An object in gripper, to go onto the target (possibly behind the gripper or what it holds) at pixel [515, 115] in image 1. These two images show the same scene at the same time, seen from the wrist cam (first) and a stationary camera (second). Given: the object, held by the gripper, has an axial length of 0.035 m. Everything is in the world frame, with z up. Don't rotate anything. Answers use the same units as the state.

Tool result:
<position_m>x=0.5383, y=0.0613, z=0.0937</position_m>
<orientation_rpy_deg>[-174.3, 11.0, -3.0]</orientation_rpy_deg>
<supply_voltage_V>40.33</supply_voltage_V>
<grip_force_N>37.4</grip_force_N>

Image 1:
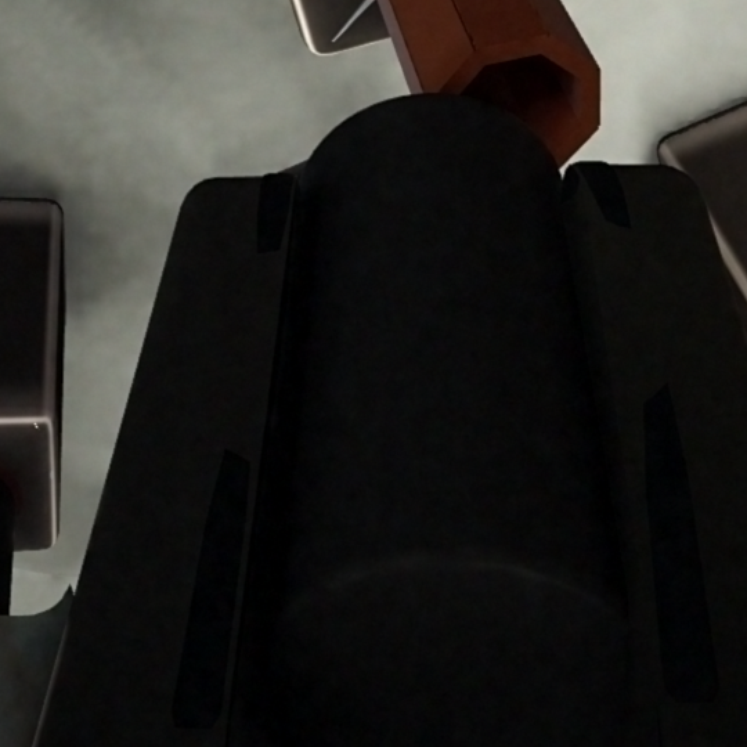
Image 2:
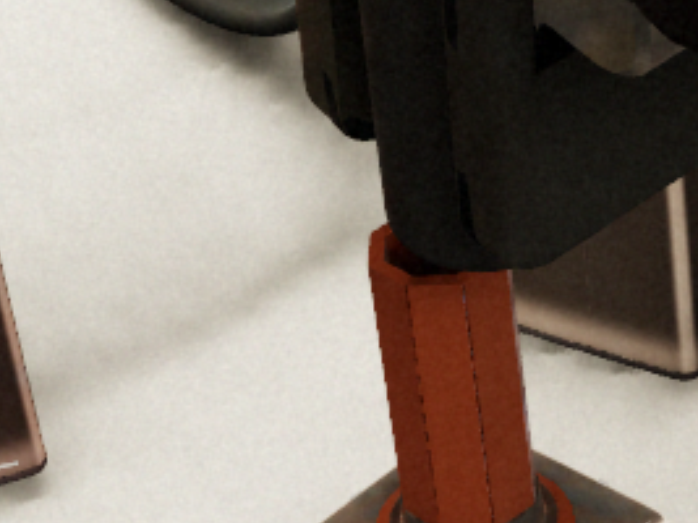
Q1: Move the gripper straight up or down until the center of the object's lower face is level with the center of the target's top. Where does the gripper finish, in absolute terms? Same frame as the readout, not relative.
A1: x=0.5383, y=0.0613, z=0.0853
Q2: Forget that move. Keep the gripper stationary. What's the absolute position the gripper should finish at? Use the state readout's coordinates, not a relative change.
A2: x=0.5383, y=0.0613, z=0.0937
